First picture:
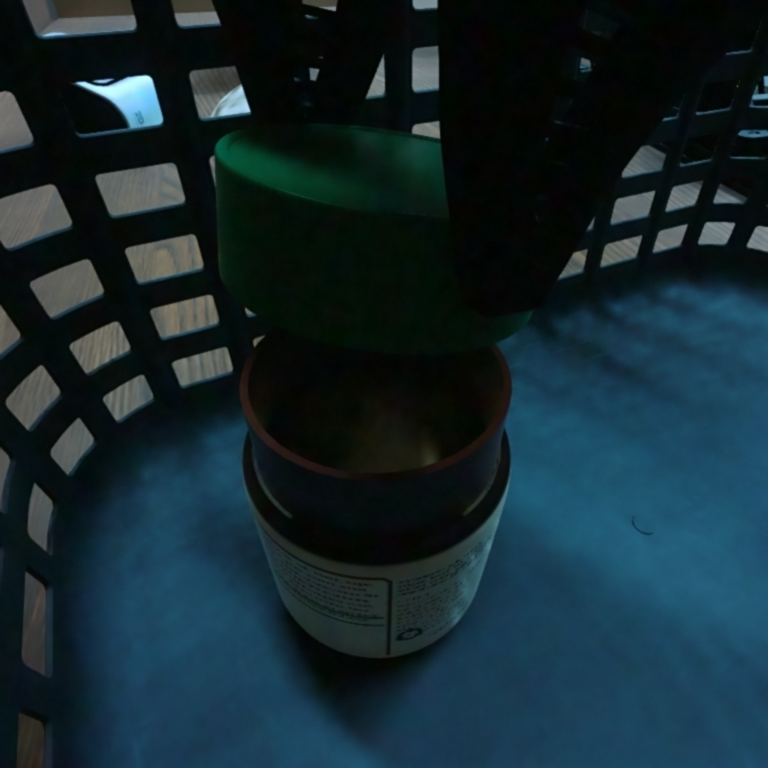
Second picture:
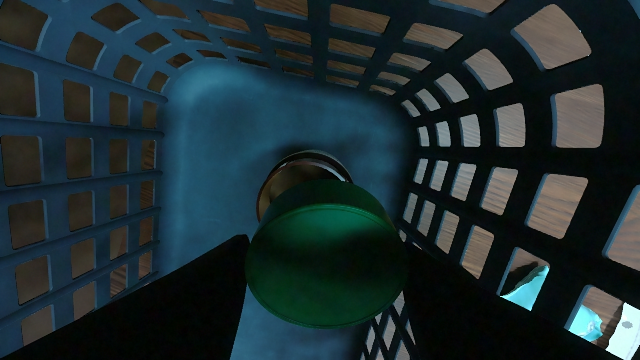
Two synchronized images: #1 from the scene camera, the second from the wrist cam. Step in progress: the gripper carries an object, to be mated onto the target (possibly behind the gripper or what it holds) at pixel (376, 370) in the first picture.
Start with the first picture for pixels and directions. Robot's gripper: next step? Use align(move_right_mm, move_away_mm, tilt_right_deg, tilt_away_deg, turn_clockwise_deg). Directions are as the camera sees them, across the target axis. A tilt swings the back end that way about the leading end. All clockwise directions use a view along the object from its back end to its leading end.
align(-1.0, -15.1, -7, -7, 0)
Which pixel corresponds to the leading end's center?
(380, 271)
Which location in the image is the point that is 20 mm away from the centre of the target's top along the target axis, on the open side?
(375, 293)
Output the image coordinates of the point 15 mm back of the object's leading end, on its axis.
(389, 202)
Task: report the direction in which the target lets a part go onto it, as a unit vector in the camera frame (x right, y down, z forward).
[0.00, 0.73, 0.68]
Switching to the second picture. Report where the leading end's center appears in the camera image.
(325, 239)
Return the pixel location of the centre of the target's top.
(305, 211)
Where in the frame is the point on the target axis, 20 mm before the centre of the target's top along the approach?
(301, 225)
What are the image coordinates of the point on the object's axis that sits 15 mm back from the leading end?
(326, 261)
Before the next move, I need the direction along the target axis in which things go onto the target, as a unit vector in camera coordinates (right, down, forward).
[0.03, -0.19, 0.98]
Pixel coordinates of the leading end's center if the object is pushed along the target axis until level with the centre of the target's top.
(325, 226)
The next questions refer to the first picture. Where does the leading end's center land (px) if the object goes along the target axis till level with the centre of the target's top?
(380, 329)
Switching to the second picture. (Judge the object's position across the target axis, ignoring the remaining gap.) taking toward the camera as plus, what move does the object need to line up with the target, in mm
+8.1 mm
